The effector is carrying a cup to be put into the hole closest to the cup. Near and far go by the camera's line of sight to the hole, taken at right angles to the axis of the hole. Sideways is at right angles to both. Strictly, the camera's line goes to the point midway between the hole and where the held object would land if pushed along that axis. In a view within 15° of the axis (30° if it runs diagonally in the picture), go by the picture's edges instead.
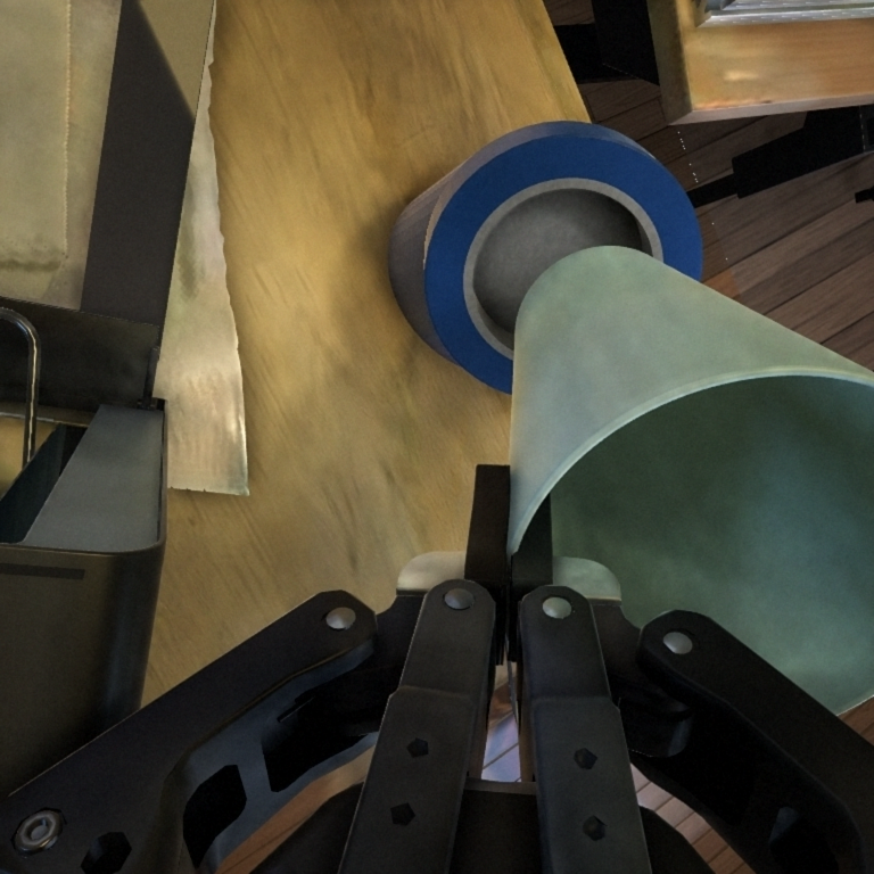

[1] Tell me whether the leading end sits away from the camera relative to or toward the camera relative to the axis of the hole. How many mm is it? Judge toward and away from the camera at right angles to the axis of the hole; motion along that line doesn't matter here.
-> 7.7 mm away

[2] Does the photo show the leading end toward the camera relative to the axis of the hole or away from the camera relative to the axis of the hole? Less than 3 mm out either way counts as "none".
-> Away

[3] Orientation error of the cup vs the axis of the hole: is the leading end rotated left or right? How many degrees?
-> 1.4° left

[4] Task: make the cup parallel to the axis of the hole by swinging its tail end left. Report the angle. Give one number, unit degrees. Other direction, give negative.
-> 1.4

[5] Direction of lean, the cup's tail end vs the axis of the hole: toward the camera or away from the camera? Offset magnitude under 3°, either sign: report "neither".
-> neither

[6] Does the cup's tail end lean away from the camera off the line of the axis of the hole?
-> No
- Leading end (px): (599,328)
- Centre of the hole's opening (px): (562,280)
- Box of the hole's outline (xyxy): [472, 188, 653, 361]
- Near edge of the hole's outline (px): (526,199)
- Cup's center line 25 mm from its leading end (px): (616,359)
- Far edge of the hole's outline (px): (596,352)
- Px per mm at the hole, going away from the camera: 2.6
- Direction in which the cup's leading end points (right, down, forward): [-0.02, -0.49, 0.87]
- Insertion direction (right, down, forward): [-0.02, -0.53, 0.85]
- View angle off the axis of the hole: 22.6°
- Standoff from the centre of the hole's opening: 31.9 mm
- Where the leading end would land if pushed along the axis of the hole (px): (582,292)
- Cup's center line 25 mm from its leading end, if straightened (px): (615,362)
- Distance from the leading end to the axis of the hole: 8.8 mm
